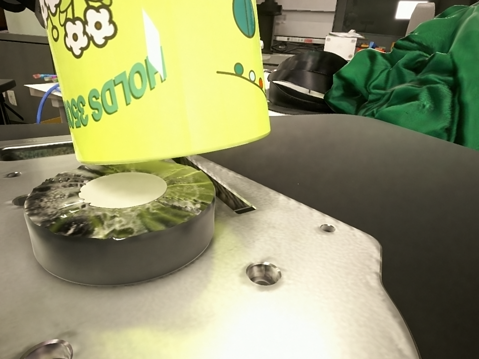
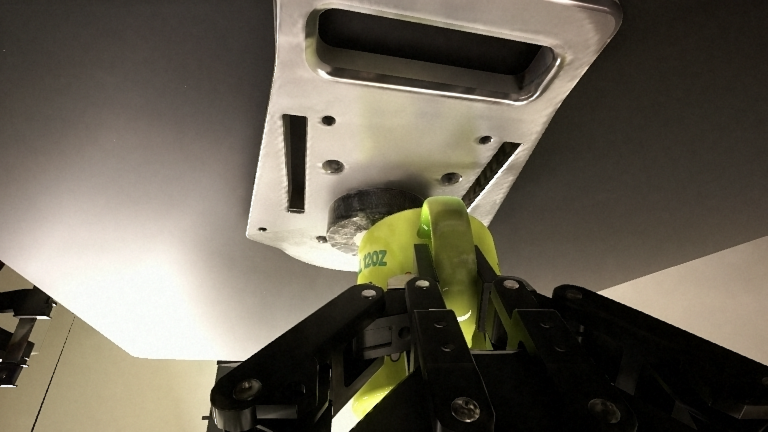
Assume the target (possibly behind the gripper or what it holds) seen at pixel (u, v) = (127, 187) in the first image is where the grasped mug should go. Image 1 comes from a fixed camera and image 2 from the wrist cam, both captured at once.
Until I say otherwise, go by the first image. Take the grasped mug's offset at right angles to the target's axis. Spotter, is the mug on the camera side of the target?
No

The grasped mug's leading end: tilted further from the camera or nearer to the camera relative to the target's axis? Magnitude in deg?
12 deg nearer

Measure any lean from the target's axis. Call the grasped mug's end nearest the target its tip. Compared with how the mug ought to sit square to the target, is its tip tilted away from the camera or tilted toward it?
Toward it

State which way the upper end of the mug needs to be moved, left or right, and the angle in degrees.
Right, 8 degrees

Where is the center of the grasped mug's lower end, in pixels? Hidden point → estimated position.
(178, 144)

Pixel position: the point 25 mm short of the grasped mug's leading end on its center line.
(168, 88)

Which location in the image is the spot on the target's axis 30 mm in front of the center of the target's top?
(121, 113)

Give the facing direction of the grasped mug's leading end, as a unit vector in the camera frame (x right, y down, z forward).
[0.13, 0.96, 0.24]

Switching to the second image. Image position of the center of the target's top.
(379, 240)

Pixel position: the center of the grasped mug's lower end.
(425, 252)

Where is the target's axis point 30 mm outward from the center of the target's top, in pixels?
(380, 283)

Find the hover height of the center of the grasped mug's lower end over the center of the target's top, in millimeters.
11.3

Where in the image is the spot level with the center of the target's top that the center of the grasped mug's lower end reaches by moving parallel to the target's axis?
(423, 236)

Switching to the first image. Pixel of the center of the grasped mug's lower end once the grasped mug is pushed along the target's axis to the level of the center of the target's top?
(178, 166)
